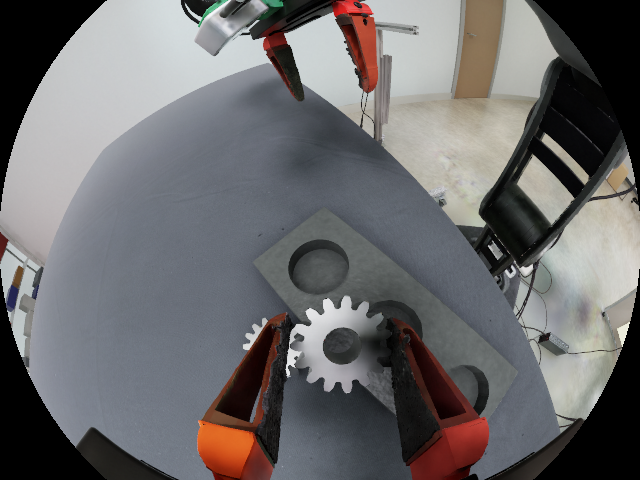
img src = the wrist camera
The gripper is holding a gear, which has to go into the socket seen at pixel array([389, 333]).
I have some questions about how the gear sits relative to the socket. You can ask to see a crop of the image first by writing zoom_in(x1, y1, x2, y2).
zoom_in(220, 220, 470, 470)
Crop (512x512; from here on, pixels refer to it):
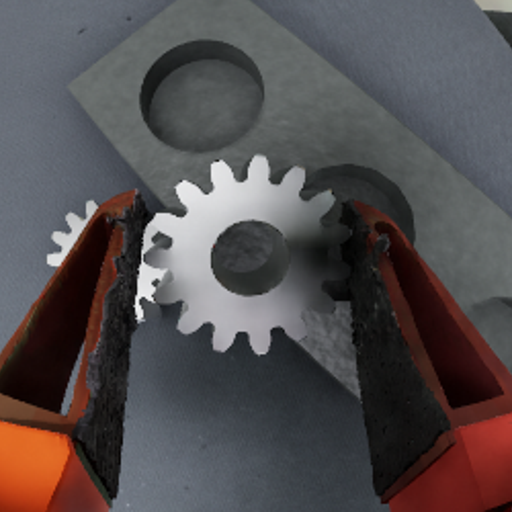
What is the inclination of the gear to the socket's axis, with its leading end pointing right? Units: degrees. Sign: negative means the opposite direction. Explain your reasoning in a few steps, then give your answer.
Leading end at (242, 243)
20 mm back along its center line: (248, 255)
If it were straight, that would be at (238, 232)
The difference has a component of 9.9 px right
At about 4.79 px/mm, that's 9.9 / 4.79 = 2.1 mm
Its rear end leans asin(2.1 / 20) = 6° that way, so its leading end points left
So: -6
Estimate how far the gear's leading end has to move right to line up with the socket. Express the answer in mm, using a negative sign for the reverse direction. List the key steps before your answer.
Leading end at (242, 243), socket at (347, 231)
Gap along the axis ≈ 27.4 mm
Pushed straight in, it lands at (246, 253)
Its miss has a component of 101.8 px left
Scale that way ≈ 3.22 px/mm
Offset = 101.8 / 3.22 = 31.6 mm
So: 31.6
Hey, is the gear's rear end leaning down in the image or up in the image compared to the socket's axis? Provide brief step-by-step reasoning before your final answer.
Leading end at (242, 243)
20 mm back along its center line: (248, 255)
If it were straight, that would be at (238, 232)
The difference has a component of 22.7 px down in the image
At about 4.61 px/mm, that's 22.7 / 4.61 = 4.9 mm
Its rear end leans asin(4.9 / 20) = 14° that way, so its leading end points up in the image
So: down
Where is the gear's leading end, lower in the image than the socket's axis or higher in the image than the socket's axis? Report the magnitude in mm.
lower, 4.8 mm
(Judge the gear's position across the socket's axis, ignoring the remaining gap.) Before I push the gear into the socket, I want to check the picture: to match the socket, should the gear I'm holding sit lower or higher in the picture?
higher
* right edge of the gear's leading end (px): (325, 237)
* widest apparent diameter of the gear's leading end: 166 px
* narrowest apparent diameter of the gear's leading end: 159 px
